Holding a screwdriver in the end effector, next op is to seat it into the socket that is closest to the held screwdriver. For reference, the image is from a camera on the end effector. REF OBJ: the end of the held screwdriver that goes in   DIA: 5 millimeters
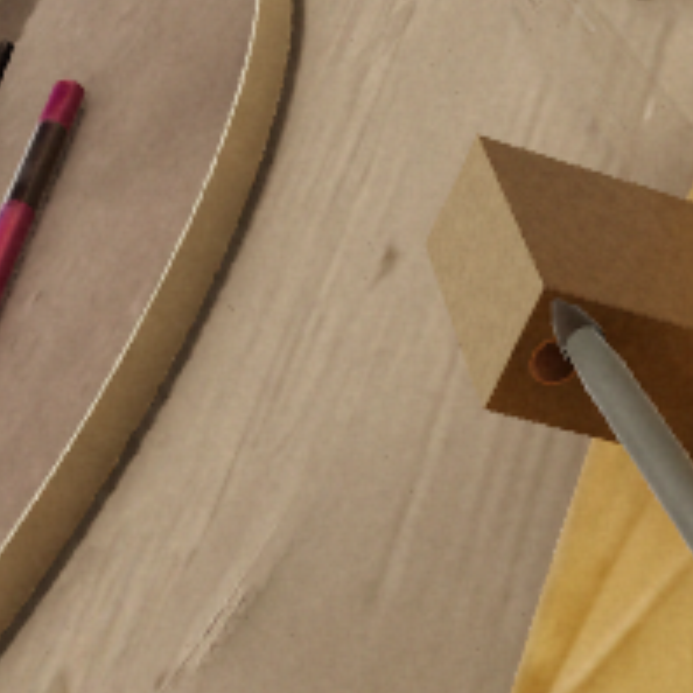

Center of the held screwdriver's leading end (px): (557, 303)
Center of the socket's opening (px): (555, 361)
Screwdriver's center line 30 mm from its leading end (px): (649, 442)
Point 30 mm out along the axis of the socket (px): (621, 518)
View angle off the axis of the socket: 36 deg
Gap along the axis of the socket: 2 mm
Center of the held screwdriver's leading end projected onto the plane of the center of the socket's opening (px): (552, 294)
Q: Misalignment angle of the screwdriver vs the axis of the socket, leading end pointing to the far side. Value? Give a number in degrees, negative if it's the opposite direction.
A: 0
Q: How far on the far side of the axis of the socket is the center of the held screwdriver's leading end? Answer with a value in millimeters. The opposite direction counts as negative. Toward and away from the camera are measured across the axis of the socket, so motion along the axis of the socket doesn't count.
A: -9
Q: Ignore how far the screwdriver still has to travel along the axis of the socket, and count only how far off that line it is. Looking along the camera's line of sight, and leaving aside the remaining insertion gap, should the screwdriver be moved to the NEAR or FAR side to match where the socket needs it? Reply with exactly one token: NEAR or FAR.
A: FAR
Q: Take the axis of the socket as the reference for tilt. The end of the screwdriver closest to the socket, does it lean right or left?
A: It leans left.
